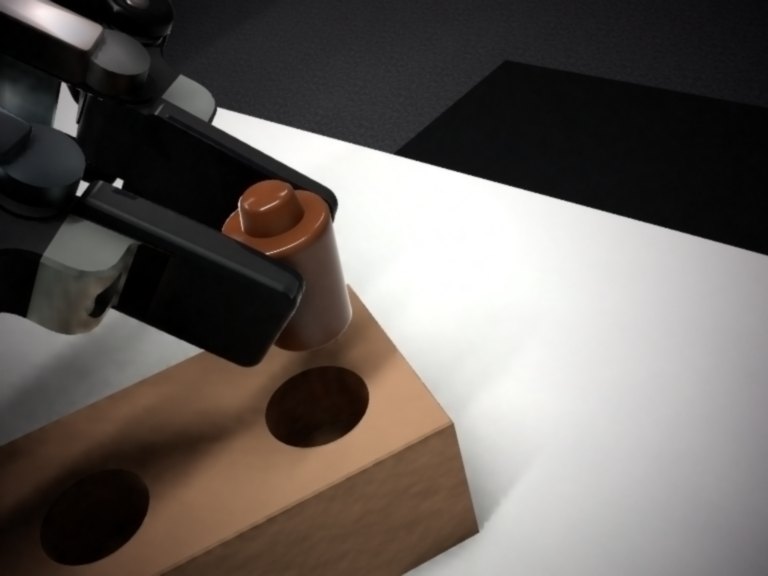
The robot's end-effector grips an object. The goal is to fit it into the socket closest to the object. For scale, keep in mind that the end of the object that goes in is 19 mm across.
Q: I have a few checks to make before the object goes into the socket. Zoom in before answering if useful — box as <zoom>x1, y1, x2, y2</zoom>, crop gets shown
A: <zoom>170, 130, 520, 480</zoom>
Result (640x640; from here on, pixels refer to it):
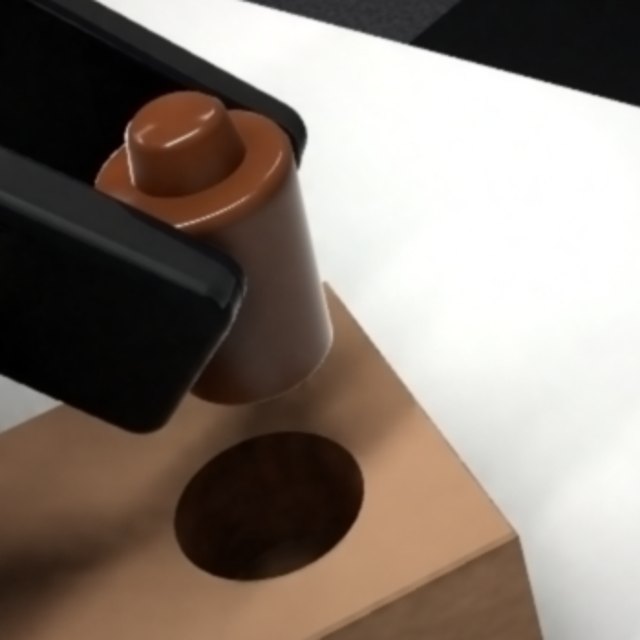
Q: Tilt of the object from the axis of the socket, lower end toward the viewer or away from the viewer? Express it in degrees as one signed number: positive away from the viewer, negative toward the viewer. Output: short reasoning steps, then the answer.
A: If it were straight, the object would be seen about 50° from end-on
It's seen about 51° from end-on
Its top leans 51 - 50 = 1° away from the viewer, so its lower end points toward the viewer
=> -1
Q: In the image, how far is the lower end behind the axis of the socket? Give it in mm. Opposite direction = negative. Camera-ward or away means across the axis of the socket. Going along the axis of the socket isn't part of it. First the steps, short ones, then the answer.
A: Lower end at x=254, y=350, socket at x=268, y=502
Gap along the axis ≈ 15.8 mm
Pushed straight in, it lands at x=291, y=453
Its miss has a component of 38.8 px away from the viewer
Scale that way ≈ 6.47 px/mm
Offset = 38.8 / 6.47 = 6.0 mm
=> 6.0
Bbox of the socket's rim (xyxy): [174, 431, 364, 580]
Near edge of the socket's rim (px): x=293, y=572
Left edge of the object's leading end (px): x=177, y=378
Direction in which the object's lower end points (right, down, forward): [0.20, 0.76, 0.62]
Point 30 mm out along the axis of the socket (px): x=190, y=297
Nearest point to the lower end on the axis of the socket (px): x=229, y=400
